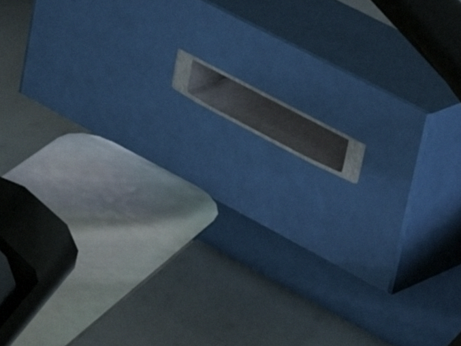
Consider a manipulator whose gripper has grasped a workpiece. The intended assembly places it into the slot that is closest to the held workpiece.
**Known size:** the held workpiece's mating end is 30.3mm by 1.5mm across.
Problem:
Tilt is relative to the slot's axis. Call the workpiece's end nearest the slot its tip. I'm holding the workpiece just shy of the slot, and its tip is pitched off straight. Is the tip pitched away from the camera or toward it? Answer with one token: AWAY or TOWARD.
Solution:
AWAY

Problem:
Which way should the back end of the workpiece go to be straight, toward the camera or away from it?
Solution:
Away from the camera, by 9°.

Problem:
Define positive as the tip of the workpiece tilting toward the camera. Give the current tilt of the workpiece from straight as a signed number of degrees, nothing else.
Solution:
-9

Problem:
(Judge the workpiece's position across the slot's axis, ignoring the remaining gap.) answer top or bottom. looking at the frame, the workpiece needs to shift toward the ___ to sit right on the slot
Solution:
top

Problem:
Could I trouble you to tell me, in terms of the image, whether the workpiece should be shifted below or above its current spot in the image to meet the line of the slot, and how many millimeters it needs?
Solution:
Above, 1.6 mm

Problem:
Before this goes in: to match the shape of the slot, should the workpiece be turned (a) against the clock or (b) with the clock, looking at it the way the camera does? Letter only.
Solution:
a

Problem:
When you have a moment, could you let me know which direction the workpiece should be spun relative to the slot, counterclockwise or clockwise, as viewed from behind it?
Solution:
Counterclockwise

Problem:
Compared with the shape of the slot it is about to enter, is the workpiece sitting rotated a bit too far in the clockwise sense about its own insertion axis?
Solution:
Yes

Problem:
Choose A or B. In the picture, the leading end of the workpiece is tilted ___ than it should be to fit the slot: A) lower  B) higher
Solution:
B

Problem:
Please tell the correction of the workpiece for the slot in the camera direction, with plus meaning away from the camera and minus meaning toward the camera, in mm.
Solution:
+1.4 mm
